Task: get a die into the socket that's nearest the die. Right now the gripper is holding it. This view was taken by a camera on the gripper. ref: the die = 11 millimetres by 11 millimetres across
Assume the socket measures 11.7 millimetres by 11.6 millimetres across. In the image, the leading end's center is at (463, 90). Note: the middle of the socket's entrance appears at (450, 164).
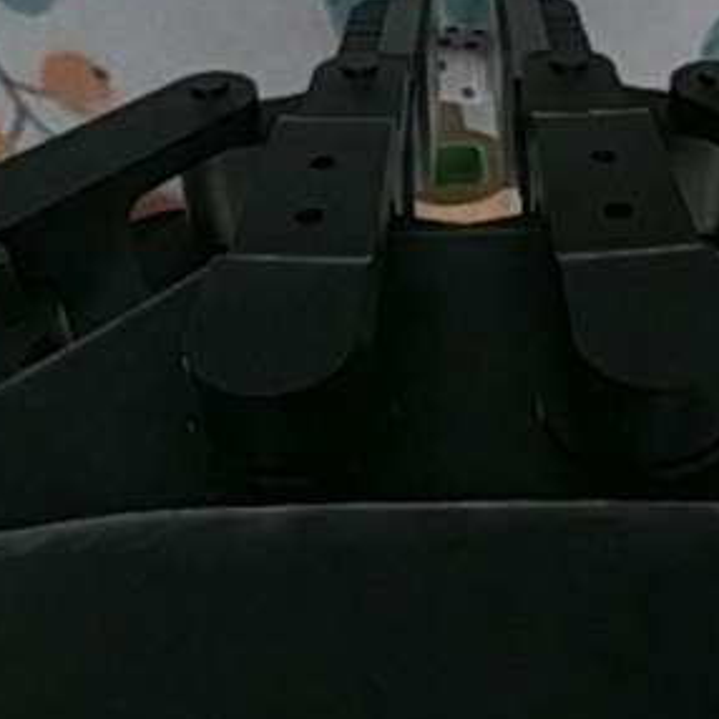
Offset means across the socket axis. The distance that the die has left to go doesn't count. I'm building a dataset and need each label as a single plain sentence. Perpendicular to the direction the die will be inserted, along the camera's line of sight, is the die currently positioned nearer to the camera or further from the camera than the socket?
It is positioned further from the camera.
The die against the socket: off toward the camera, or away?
away
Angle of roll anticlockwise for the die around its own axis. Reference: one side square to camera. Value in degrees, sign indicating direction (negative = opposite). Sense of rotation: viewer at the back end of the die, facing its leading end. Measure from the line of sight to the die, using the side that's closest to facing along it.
-16.7
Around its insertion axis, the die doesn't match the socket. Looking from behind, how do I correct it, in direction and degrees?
Counter-clockwise by 20.0°
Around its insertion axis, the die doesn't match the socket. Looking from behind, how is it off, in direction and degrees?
Clockwise by 20.0°
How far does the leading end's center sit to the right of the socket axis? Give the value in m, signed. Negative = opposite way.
0.003
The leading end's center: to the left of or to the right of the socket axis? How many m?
0.003 m right
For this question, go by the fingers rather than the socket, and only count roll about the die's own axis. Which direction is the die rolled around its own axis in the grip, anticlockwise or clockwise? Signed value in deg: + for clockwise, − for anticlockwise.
16.0
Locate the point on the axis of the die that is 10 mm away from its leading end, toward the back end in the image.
(462, 41)
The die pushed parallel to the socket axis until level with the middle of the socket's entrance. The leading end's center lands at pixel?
(465, 157)
